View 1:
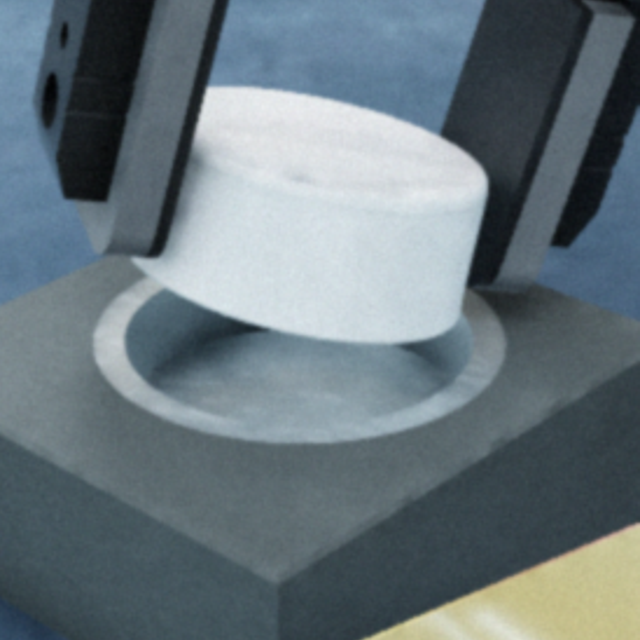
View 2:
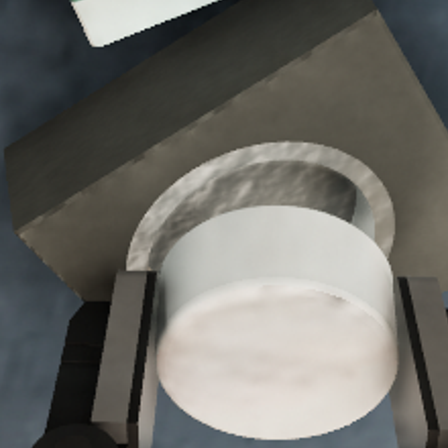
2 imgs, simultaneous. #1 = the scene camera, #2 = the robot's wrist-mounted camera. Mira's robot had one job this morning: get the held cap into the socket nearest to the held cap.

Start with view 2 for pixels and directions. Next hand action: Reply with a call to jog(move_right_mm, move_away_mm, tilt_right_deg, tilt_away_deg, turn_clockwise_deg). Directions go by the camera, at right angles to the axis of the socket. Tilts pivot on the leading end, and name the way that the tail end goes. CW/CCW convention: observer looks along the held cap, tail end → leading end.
jog(0.3, -1.8, 15, 1, 0)
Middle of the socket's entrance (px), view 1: (297,336)
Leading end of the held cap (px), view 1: (290,275)
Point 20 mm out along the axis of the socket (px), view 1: (297,183)
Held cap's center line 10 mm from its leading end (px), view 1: (309,196)
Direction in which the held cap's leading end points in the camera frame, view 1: [-0.18, 0.92, 0.35]
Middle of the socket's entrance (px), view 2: (263,254)
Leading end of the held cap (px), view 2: (275,289)
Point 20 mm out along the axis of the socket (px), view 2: (294,334)
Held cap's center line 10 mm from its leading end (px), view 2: (275,334)
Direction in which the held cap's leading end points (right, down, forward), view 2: [0.03, -0.62, 0.78]
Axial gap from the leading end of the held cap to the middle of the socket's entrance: 0.007 m
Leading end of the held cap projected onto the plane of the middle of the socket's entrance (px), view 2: (264,261)
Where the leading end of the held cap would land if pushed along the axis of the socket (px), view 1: (290,329)
